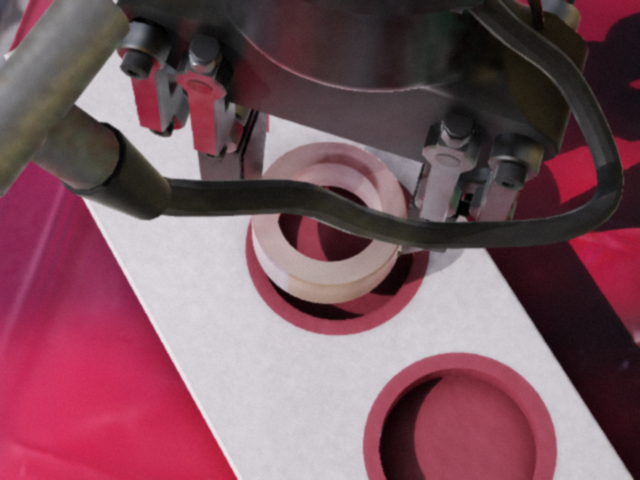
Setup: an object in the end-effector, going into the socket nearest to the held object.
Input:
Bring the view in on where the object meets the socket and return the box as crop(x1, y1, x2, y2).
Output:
crop(140, 110, 430, 400)
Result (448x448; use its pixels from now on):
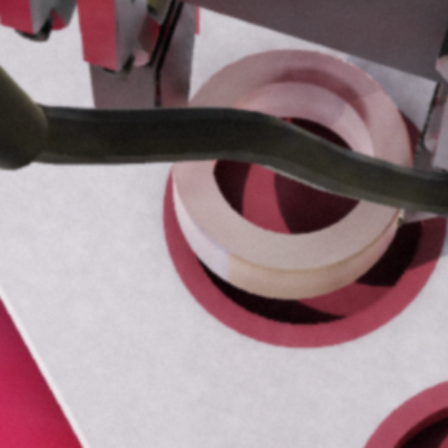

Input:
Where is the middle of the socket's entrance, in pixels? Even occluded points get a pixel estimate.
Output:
[305, 209]

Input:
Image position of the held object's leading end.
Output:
[288, 189]

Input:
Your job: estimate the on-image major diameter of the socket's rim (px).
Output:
237 px

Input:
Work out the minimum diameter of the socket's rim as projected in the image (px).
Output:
224 px

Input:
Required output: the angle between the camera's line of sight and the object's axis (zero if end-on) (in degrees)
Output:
20°

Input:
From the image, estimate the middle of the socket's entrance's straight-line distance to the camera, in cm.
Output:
39.8 cm

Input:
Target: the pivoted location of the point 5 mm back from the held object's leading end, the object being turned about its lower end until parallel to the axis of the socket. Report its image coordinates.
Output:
[287, 180]

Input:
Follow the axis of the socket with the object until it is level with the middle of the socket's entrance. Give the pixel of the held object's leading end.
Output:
[289, 198]

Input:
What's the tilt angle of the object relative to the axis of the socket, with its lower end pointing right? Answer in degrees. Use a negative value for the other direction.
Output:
-4

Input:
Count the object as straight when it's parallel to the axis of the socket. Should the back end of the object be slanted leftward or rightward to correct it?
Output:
It should be slanted leftward.

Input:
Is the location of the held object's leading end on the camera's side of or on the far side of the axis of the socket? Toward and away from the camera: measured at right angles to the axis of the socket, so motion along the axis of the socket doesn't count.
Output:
far side

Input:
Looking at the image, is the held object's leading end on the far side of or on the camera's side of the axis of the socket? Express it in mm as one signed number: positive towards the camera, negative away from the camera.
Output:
-2.3
